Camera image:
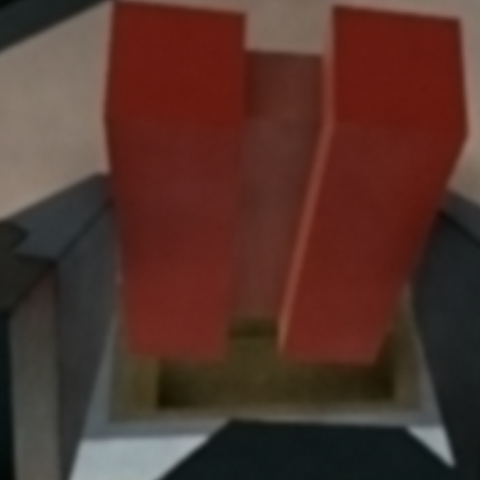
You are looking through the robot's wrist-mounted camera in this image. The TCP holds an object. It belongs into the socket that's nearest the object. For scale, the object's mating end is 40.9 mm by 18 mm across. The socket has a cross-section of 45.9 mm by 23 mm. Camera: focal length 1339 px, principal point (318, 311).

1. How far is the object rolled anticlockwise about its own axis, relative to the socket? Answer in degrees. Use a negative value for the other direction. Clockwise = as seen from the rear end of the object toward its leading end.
0
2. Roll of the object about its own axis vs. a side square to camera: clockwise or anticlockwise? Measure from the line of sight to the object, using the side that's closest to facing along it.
anticlockwise
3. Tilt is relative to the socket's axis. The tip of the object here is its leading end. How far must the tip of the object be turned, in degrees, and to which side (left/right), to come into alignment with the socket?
11 degrees, right
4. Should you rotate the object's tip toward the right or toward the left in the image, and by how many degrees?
Toward the right, 11°
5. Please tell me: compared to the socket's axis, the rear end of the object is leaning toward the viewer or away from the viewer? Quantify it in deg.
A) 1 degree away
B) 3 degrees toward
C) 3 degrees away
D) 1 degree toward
B
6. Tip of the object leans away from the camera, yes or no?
Yes
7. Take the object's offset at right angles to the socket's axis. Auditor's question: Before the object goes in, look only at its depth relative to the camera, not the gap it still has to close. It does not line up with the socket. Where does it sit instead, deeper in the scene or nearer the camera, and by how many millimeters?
Nearer the camera, 2.3 mm
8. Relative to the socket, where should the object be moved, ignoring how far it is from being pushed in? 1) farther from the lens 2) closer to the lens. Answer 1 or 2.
1
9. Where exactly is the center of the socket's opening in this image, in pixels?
(263, 346)
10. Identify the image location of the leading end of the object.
(252, 312)
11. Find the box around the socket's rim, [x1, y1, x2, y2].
[133, 284, 394, 410]
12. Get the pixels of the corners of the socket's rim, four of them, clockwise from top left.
(140, 295), (390, 284), (394, 400), (133, 410)
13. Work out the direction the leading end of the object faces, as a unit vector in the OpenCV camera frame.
[-0.11, 0.46, 0.88]
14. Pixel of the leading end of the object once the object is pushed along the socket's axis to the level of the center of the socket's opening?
(264, 358)
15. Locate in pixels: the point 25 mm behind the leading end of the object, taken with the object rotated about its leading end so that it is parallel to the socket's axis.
(231, 234)
